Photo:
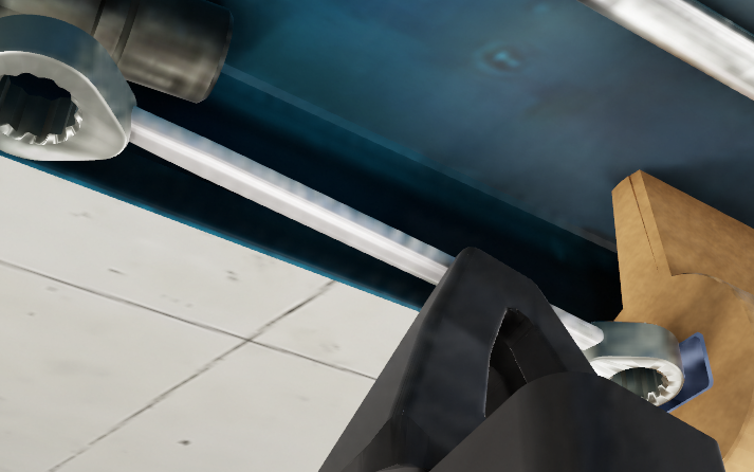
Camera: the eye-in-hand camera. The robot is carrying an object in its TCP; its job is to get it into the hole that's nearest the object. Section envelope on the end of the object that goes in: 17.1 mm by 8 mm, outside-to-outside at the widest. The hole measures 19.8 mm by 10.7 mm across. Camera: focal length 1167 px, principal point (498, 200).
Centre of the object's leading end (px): (667, 382)
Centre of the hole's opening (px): (664, 384)
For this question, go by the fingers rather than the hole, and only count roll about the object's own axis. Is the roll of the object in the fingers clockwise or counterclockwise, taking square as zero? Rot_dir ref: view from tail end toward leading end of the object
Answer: Clockwise
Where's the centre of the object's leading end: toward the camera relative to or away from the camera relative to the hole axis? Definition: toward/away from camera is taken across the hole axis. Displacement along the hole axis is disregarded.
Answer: Toward
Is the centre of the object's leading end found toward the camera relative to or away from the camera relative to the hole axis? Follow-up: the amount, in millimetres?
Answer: 2.0 mm toward
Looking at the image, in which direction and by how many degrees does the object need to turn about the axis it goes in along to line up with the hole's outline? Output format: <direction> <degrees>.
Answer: clockwise 2
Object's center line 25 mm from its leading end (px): (562, 334)
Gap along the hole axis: 1.2 mm
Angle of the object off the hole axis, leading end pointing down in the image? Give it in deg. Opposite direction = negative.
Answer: +3
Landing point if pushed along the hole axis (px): (672, 384)
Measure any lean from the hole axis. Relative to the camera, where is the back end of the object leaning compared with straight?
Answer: Away from the camera
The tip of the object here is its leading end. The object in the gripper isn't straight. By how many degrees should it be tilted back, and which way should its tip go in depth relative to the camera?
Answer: 3°, tip away from the camera
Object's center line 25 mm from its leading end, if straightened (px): (564, 342)
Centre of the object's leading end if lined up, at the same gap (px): (659, 382)
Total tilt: 4°
